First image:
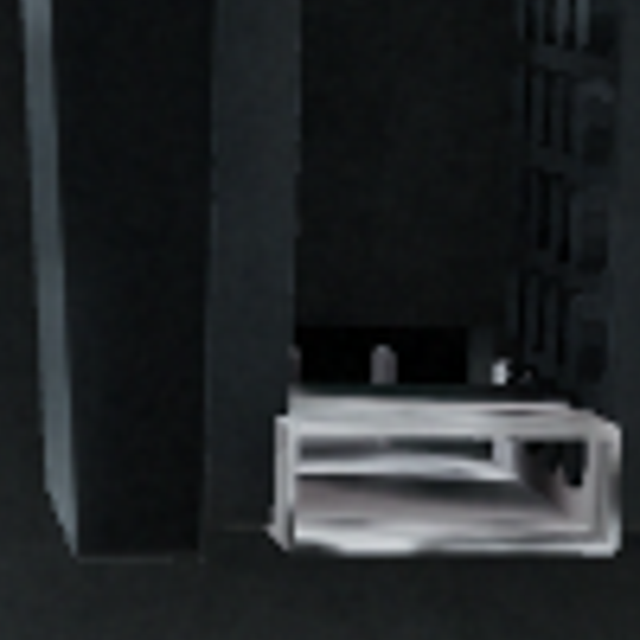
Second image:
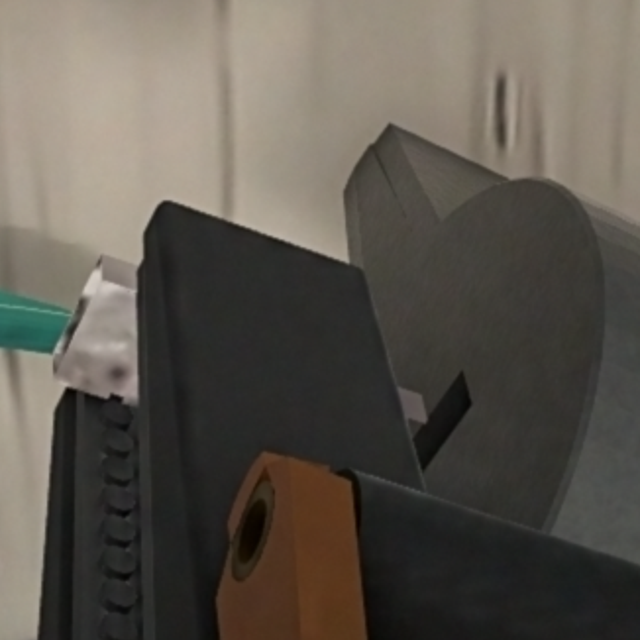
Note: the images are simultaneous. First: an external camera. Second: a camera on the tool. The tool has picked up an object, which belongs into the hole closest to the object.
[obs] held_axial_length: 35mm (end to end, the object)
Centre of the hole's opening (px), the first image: (343, 390)
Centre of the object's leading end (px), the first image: (332, 395)
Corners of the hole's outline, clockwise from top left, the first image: (193, 322), (495, 328), (491, 457), (190, 452)
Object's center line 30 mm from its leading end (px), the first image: (433, 476)
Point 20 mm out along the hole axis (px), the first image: (354, 433)
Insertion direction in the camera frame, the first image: [-0.10, -0.02, 1.00]
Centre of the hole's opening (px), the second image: (431, 436)
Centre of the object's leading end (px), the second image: (414, 423)
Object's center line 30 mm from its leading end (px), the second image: (127, 332)
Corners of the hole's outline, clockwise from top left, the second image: (462, 368), (472, 404), (400, 504), (392, 466)
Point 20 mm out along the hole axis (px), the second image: (254, 361)
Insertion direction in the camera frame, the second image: [0.86, 0.42, 0.30]
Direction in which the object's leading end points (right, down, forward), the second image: [0.91, 0.34, 0.25]
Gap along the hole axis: 2.3 mm
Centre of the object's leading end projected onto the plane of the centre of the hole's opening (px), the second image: (434, 432)
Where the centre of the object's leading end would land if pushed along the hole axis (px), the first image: (331, 390)
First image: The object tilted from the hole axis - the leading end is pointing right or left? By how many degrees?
Left, 6.0°
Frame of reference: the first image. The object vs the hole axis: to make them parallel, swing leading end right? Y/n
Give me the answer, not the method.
Yes
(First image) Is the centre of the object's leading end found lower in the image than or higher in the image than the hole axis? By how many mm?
0.0 mm
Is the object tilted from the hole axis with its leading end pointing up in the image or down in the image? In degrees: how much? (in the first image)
Up, 0.9°
